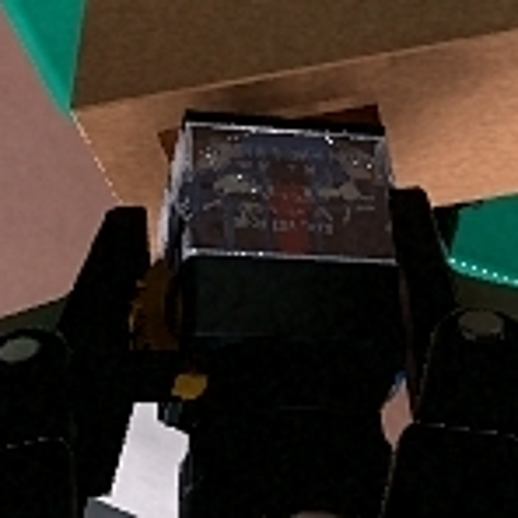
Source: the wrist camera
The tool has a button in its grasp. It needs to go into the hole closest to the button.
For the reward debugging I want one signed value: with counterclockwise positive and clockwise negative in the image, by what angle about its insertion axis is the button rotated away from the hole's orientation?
-23°
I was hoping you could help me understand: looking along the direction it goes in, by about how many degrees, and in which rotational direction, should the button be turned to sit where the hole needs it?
23° counterclockwise
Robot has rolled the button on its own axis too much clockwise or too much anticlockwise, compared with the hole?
clockwise
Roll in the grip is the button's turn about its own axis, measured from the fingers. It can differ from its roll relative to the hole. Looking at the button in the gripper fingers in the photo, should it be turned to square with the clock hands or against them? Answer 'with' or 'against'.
against
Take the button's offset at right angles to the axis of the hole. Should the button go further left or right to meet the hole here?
right
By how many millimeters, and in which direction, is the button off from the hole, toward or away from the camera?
5 mm toward the camera
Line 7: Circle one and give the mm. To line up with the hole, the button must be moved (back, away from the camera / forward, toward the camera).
Back, away from the camera, 5 mm
